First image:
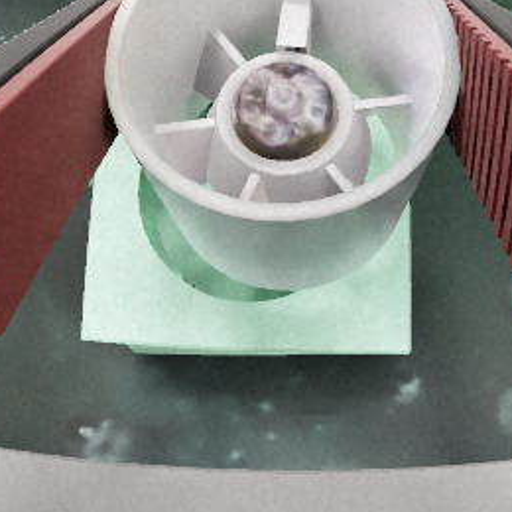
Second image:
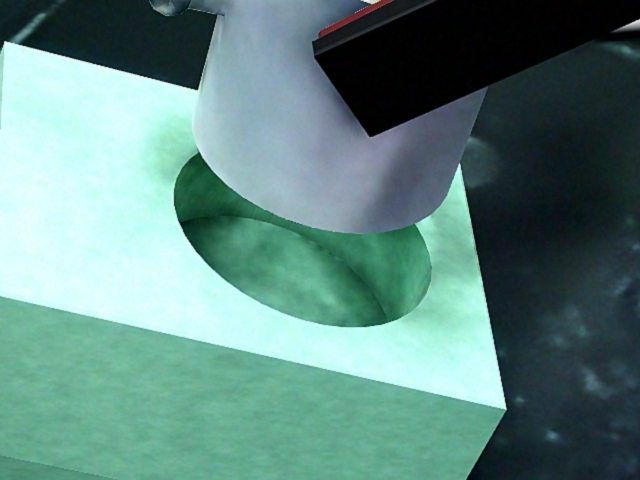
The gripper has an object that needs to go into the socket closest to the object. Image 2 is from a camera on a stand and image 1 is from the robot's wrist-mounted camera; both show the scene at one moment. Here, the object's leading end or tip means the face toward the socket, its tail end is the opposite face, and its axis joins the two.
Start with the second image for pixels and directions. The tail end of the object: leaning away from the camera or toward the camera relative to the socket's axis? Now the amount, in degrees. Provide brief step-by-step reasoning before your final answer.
Leading end at (322, 146)
30 mm back along its center line: (358, 30)
If it were straight, that would be at (374, 34)
The difference has a component of 2.7 px toward the camera
At about 2.57 px/mm, that's 2.7 / 2.57 = 1.1 mm
Its tail end leans asin(1.1 / 30) = 2° that way, so its leading end points away from the camera
=> 2° toward

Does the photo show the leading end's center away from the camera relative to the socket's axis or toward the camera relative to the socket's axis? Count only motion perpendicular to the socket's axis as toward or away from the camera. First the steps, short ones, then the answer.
The second image: leading end at (322, 146), socket at (304, 230)
The first image: leading end at (287, 171), socket at (249, 188)
Let g be the gap along the axis, d the offset away from the second image's camera, and s the offset to the right in the second image
s ≈ -4.0 mm
In the second image it looks 17.3 mm out along the axis: 0.81 g + 0.59 d = 17.3
In the first image it looks 0.9 mm out along the axis: 0.24 g - 0.63 d - 0.74 s = 0.9
Solving: g = 14.9 mm, d = 8.9 mm
=> away

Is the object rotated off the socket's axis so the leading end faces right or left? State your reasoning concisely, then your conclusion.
Leading end at (322, 146)
30 mm back along its center line: (358, 30)
If it were straight, that would be at (374, 34)
The difference has a component of 15.9 px left
At about 4.98 px/mm, that's 15.9 / 4.98 = 3.2 mm
Its tail end leans asin(3.2 / 30) = 6° that way, so its leading end points right
=> right
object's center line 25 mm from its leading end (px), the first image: (285, 125)
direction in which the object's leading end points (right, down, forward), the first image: [0.01, 0.42, 0.91]
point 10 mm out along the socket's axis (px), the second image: (321, 194)
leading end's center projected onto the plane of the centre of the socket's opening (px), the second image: (297, 199)
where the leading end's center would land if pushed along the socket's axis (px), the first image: (288, 186)

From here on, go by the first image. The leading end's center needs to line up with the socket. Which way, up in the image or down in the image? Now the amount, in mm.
0.5 mm down

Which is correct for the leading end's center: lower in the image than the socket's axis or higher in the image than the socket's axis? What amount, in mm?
0.5 mm higher

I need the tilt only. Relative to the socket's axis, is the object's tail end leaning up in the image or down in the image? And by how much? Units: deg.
6° up

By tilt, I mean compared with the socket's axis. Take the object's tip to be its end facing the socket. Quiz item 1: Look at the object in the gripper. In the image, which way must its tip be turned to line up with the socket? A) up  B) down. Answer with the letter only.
A
